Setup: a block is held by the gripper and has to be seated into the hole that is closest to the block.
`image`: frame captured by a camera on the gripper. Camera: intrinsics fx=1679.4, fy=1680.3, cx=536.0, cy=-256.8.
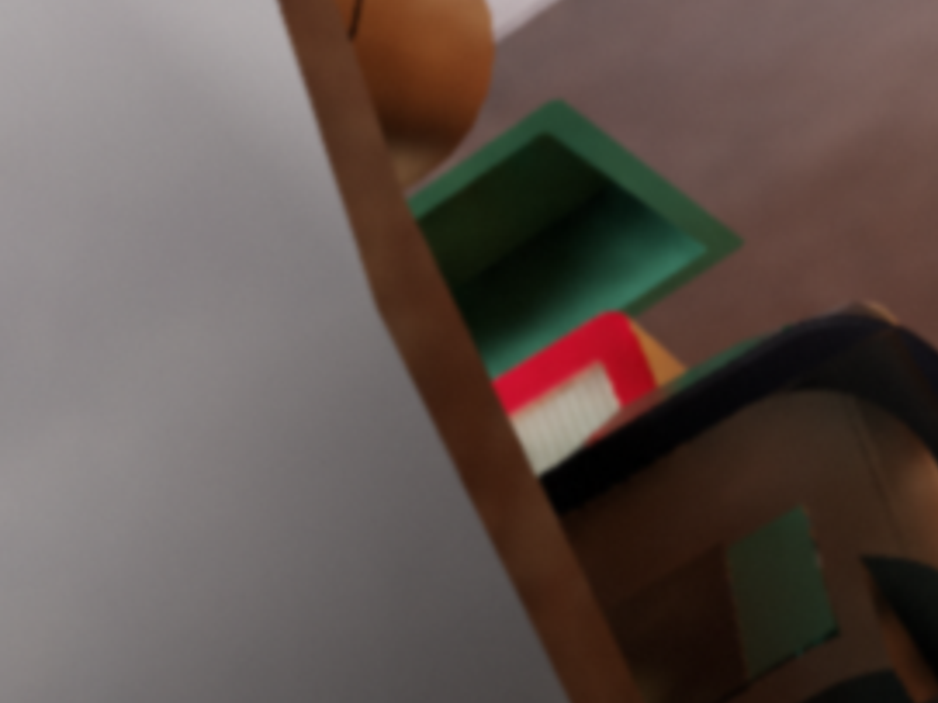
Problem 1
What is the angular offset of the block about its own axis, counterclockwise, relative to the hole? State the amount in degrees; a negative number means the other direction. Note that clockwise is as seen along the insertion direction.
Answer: -4.4
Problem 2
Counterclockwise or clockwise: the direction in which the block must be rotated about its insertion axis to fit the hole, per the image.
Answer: counterclockwise
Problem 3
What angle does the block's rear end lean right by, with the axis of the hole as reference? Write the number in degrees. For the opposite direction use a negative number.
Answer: -0.5
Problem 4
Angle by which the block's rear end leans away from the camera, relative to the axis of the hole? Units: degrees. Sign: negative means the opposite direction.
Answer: -3.1
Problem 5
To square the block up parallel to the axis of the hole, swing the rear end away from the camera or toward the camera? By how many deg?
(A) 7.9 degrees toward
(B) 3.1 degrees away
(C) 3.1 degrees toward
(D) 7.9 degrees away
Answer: B
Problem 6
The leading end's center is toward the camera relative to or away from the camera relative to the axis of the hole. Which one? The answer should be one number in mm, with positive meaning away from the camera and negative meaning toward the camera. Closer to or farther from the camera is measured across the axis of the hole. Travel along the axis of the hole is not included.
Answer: -2.7
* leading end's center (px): [552, 443]
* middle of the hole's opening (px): [492, 290]
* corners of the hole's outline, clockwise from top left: [248, 335], [545, 130], [708, 250], [448, 424]
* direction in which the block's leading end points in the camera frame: [-0.32, -0.59, 0.74]
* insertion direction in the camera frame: [-0.34, -0.63, 0.70]
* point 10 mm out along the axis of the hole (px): [525, 377]
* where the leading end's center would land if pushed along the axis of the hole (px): [489, 276]
